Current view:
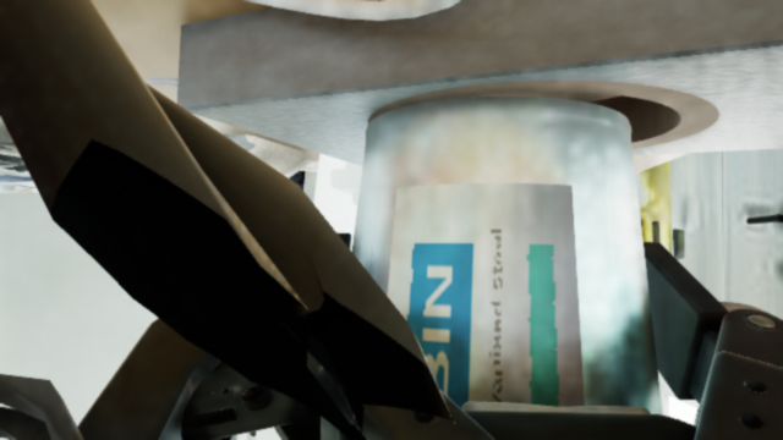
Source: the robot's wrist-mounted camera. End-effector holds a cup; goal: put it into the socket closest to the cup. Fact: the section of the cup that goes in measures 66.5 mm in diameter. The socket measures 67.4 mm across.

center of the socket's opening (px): (532, 128)
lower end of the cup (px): (494, 131)
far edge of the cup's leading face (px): (497, 154)
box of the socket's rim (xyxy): [399, 91, 681, 152]
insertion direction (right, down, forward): [0.03, -1.00, 0.07]
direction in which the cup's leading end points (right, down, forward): [0.02, -1.00, 0.08]
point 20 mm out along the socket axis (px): (531, 207)
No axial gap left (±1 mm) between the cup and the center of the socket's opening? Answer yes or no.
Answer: yes
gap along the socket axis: 0.7 mm
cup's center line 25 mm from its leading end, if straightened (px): (492, 229)
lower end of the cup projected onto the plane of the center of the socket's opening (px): (494, 128)
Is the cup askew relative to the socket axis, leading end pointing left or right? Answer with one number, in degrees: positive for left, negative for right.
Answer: 0.5
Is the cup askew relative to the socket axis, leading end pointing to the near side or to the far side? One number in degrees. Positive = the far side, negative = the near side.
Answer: 0.6
